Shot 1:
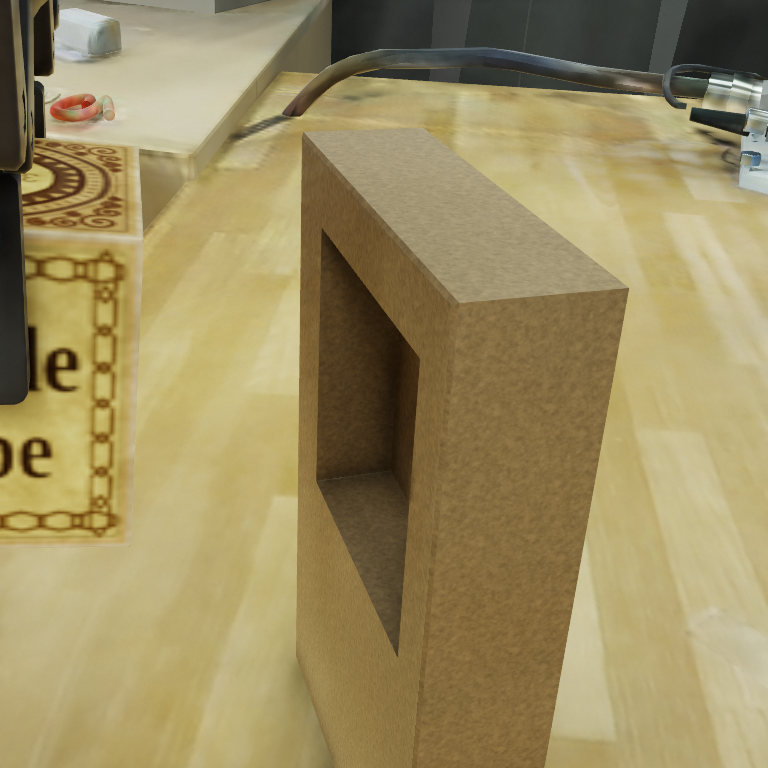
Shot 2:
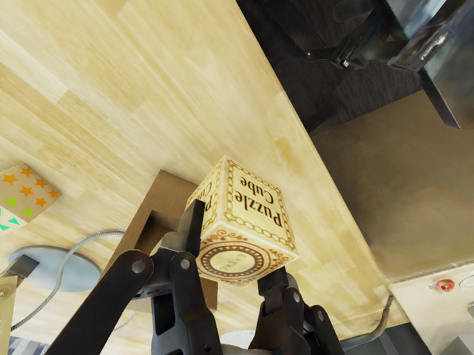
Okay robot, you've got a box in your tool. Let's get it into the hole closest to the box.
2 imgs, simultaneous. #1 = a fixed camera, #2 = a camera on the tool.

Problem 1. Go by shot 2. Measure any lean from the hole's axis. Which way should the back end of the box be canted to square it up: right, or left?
It should be canted left.

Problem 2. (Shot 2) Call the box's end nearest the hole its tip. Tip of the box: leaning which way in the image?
Left

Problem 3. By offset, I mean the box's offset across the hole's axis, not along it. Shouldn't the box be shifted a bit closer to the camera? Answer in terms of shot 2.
No

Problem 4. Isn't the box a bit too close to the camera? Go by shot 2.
Yes

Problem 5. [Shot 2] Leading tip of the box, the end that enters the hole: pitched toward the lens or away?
Away

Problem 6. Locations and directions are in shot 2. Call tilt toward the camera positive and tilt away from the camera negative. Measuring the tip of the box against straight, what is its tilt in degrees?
-3°

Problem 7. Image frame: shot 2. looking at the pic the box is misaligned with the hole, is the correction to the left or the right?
to the left

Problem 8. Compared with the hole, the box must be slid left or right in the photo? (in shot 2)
Left

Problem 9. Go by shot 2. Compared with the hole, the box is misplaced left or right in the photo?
Right
